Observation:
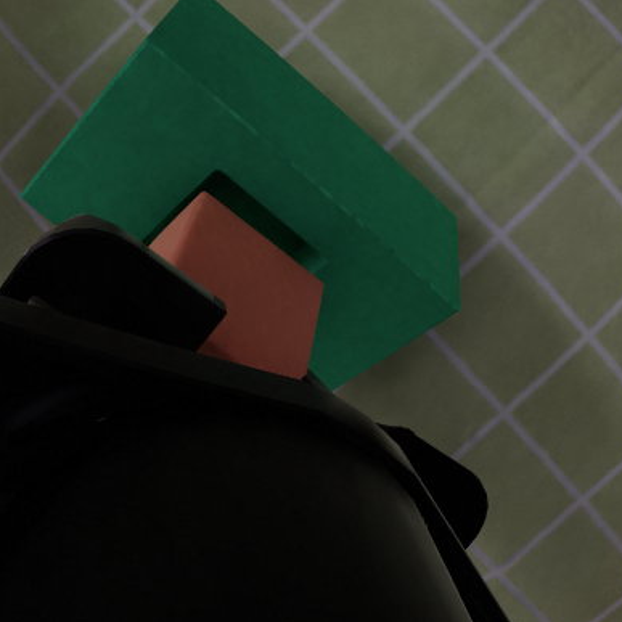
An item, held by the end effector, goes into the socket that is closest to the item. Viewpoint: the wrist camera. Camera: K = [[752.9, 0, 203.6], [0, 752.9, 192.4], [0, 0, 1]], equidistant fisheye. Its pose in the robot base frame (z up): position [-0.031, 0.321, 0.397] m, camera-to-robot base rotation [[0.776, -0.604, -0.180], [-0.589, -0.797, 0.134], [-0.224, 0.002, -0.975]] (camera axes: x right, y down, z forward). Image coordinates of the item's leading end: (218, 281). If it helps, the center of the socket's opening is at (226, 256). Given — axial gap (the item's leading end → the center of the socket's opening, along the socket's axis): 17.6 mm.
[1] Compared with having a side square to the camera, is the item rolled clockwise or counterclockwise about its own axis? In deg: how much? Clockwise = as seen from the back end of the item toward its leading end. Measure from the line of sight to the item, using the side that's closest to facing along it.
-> clockwise, 22 degrees
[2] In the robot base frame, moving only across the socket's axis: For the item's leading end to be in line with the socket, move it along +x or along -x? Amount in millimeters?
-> -x, 5 mm
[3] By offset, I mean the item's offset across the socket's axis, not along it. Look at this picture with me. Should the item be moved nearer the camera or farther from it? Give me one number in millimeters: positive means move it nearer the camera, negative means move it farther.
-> -7 mm
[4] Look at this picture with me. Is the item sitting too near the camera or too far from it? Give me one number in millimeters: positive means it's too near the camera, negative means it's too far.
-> +7 mm
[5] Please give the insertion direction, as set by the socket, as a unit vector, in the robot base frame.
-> [0.36, 0.39, -0.85]
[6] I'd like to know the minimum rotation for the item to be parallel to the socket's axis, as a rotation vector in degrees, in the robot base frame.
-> [0, 0, 0]
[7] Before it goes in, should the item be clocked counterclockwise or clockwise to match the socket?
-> clockwise
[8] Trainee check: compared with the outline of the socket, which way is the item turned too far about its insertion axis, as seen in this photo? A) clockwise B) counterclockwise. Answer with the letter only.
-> B
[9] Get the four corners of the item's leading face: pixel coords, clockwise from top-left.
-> (203, 189), (326, 284), (230, 359), (118, 277)
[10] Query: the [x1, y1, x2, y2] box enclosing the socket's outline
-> [130, 167, 330, 332]
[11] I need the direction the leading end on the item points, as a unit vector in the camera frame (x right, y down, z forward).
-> [0.25, -0.53, 0.81]
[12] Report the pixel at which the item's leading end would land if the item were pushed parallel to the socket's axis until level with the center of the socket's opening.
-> (234, 236)
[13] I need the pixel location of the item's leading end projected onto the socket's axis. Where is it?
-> (210, 301)
